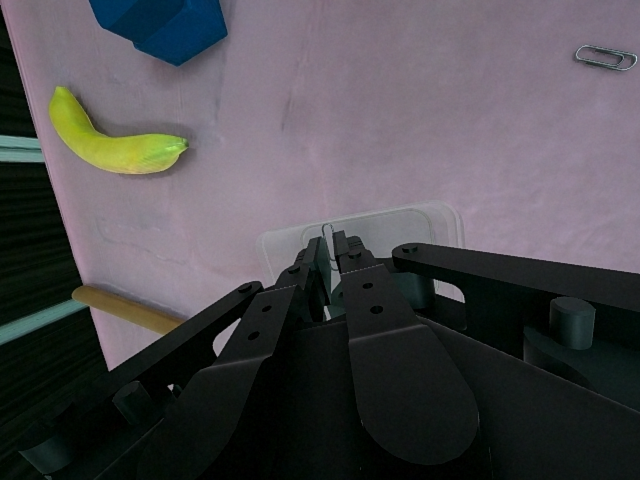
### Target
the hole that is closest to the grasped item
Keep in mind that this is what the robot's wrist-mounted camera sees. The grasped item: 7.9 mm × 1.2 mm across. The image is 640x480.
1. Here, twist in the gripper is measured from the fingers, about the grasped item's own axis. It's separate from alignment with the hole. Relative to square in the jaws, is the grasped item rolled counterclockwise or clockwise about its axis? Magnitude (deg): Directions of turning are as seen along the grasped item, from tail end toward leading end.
Unclear from this view: somewhere between 10° counterclockwise and 44° counterclockwise. I'd look again from closer, or from another side.
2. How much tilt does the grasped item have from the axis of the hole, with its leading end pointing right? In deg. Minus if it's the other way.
-4
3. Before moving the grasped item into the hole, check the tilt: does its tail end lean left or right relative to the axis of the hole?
right
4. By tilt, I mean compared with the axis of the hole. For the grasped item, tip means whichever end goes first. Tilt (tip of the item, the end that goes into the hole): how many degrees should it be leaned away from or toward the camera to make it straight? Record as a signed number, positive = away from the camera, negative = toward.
12°
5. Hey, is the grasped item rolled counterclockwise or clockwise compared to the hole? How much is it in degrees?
Unclear from this view: probably between 10° counterclockwise and 44° counterclockwise. A closer look or another angle would help.
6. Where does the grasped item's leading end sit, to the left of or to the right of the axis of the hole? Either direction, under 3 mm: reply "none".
none
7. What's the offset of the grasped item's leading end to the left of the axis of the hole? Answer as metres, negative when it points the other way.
0.0021
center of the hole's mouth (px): (349, 293)
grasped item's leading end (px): (337, 270)
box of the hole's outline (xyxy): [338, 289, 360, 297]
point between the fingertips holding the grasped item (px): (331, 254)
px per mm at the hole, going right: 1.7
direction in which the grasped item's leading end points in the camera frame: [0.25, 0.97, -0.01]
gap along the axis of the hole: 0.0165 m
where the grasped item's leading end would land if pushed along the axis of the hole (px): (346, 295)
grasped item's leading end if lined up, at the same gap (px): (340, 268)
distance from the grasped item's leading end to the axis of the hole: 0.0027 m
